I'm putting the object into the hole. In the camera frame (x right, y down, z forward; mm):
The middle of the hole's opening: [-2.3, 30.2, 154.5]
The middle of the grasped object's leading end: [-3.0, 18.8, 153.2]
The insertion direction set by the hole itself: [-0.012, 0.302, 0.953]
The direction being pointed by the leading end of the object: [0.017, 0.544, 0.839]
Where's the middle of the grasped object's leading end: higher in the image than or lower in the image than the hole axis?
higher
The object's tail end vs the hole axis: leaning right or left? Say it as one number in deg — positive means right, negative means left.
-2
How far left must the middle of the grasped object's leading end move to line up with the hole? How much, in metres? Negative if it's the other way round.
-0.0008
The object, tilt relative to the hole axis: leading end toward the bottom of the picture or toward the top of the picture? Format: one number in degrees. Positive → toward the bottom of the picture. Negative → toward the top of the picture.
+15
